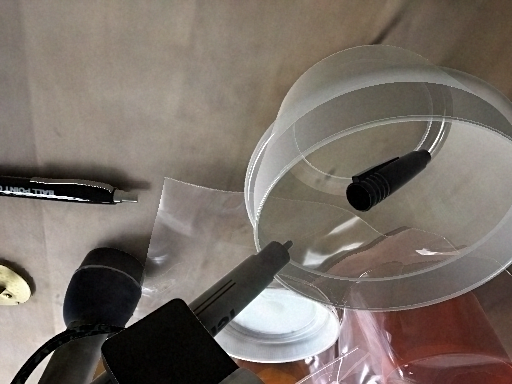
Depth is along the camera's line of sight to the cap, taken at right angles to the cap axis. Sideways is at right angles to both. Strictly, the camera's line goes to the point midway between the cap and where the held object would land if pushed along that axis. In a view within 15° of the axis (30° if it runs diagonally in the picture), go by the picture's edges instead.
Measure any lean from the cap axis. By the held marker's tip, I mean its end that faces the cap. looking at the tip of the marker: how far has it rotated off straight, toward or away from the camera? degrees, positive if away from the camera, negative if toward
+4°
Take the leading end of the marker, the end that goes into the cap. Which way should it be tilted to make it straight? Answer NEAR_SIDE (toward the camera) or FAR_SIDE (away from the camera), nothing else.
NEAR_SIDE
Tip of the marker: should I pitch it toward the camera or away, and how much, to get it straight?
Toward, 4°
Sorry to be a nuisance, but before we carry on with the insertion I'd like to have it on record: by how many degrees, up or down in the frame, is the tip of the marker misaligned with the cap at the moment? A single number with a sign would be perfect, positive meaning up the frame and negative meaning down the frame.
+7°
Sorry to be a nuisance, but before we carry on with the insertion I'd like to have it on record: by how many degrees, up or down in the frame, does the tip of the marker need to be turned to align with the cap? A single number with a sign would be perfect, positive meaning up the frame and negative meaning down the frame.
-7°
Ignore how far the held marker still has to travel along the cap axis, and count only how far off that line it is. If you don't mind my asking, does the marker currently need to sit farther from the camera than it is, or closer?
closer
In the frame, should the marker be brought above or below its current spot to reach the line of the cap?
Above
